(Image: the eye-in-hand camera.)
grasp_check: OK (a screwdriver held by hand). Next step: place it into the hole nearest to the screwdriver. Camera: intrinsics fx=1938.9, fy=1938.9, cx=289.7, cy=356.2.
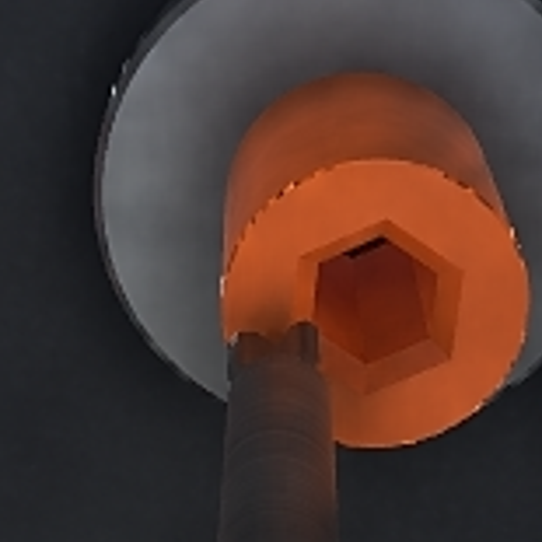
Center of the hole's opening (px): (375, 308)
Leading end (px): (280, 358)
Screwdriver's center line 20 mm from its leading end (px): (279, 451)
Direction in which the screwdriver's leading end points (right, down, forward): [0.00, -0.38, 0.92]
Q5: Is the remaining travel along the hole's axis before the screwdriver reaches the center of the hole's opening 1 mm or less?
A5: Yes
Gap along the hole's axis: 0.03 cm
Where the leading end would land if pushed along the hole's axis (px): (280, 357)
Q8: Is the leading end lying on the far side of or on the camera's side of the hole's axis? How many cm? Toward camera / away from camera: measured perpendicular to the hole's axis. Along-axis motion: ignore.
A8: 0.38 cm to the far side
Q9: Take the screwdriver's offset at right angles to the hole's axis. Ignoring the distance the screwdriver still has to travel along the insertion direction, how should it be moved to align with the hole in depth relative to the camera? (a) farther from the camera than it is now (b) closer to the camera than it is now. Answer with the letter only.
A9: b
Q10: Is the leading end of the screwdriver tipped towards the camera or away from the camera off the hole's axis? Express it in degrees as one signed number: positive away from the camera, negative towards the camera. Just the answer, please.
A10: 0
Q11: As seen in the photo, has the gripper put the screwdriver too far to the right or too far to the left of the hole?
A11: It has put it too far to the left.
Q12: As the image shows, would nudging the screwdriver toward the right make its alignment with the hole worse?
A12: No
